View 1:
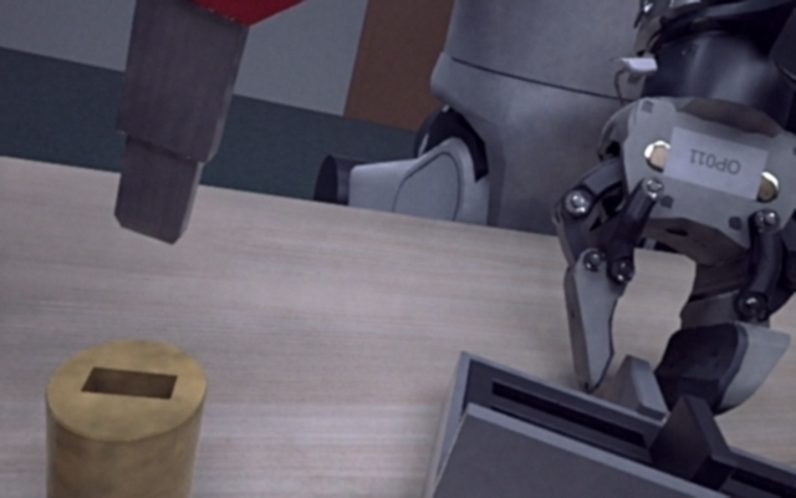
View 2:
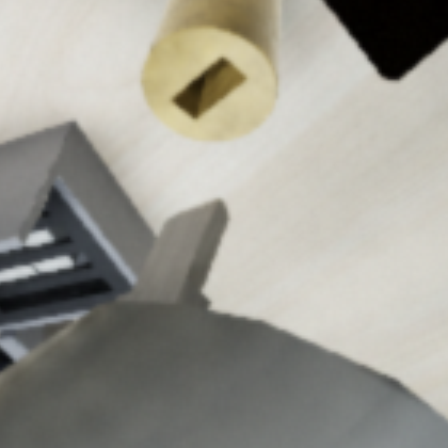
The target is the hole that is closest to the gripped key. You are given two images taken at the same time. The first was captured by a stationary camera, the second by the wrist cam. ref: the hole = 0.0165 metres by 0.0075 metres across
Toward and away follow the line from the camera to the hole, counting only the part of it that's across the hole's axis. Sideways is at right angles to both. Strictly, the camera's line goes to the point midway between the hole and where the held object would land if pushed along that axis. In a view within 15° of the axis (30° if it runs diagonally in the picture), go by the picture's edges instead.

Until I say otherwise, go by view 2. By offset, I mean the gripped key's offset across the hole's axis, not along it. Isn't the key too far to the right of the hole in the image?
Yes
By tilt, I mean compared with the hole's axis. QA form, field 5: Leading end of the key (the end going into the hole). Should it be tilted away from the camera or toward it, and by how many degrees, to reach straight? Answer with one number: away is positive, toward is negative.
2°
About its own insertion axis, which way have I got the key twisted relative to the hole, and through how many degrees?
Clockwise, through 8 degrees.
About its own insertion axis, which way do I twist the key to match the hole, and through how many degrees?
Counterclockwise, through 8 degrees.
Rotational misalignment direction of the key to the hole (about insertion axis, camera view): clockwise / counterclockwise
clockwise
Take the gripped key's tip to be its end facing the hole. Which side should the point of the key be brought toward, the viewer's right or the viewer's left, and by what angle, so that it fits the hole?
The viewer's left, 10°
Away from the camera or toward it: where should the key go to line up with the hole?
Toward it
